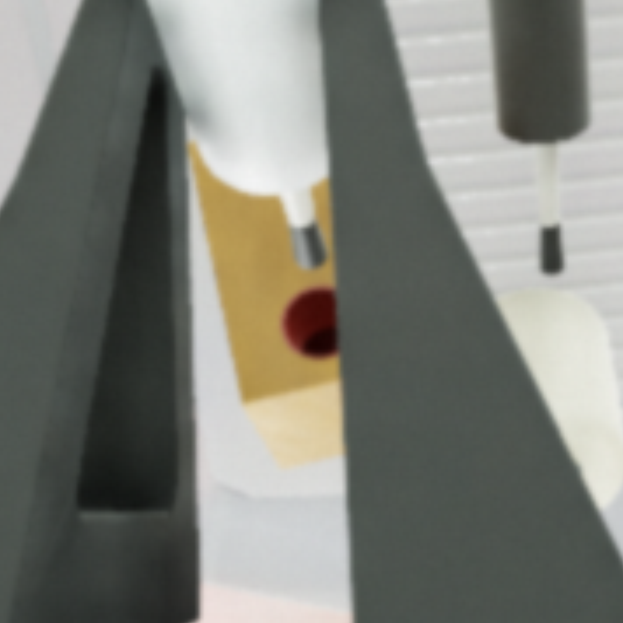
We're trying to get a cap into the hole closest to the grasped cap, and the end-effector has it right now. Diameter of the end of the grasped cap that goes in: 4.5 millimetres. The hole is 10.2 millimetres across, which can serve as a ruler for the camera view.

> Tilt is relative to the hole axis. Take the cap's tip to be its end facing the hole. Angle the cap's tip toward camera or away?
away
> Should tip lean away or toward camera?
away
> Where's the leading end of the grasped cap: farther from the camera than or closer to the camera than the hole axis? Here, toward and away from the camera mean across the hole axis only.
Farther
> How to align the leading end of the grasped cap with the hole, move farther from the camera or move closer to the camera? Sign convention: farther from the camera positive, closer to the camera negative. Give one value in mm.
-2.5
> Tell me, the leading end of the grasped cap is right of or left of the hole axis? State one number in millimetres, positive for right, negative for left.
1.8
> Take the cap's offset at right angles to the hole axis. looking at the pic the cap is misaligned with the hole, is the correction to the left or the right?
to the left
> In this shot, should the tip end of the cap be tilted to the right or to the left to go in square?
It should be tilted to the right.
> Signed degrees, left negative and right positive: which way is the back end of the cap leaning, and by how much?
+2°
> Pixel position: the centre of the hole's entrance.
(320, 322)
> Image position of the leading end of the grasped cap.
(311, 255)
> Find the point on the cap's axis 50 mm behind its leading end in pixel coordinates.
(250, 22)
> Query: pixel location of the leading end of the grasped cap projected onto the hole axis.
(303, 275)
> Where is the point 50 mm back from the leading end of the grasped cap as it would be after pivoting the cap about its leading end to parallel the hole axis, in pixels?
(246, 57)
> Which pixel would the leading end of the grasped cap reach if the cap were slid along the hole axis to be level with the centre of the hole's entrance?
(327, 303)
